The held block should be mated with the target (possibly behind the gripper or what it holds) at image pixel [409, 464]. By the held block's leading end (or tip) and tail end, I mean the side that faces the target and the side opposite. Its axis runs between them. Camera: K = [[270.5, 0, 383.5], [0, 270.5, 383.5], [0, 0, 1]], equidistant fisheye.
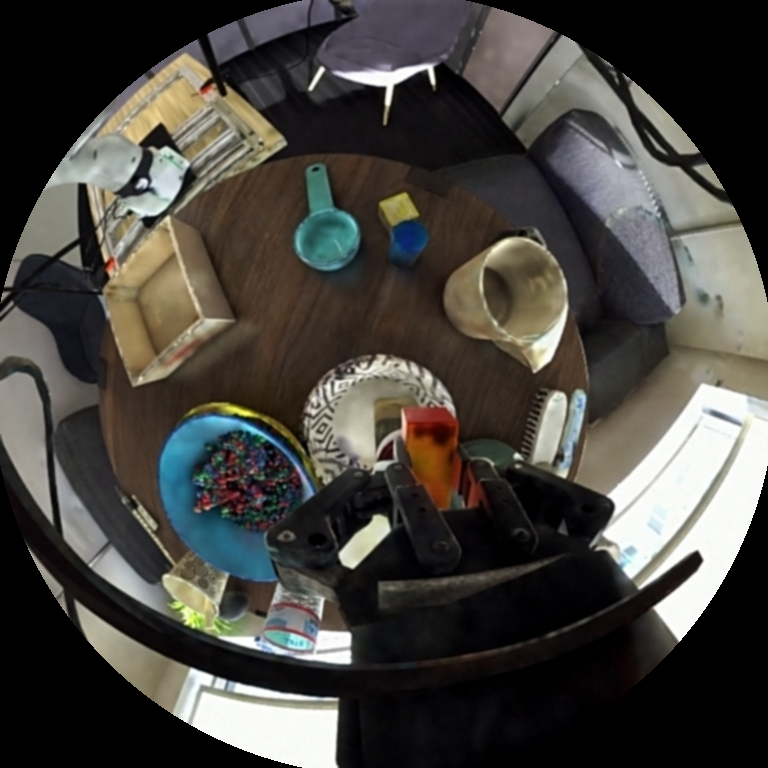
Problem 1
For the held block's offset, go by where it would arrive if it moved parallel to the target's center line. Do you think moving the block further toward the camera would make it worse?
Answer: Yes
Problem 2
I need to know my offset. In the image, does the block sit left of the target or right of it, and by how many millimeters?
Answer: Right of it, 11.8 mm
